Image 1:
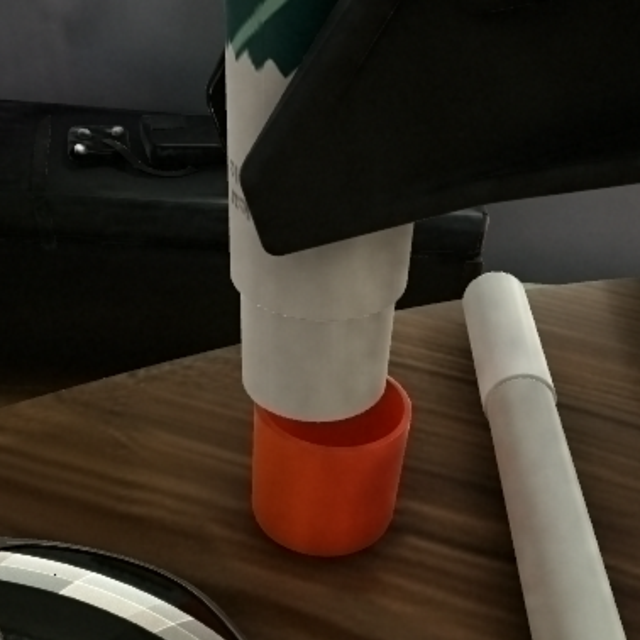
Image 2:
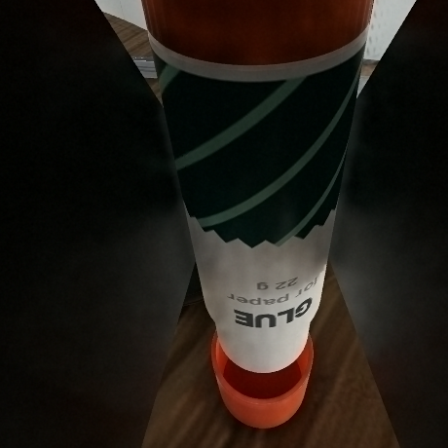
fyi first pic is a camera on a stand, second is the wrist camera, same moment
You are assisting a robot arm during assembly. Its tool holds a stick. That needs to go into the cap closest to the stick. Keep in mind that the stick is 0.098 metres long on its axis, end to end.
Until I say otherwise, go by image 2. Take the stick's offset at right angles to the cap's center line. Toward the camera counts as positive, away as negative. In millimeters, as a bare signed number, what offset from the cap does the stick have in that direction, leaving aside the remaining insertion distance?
-3.7
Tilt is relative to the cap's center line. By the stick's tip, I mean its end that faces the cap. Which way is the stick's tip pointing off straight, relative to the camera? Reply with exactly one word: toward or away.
toward
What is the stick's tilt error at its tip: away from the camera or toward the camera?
The tip is off by 2° toward the camera.
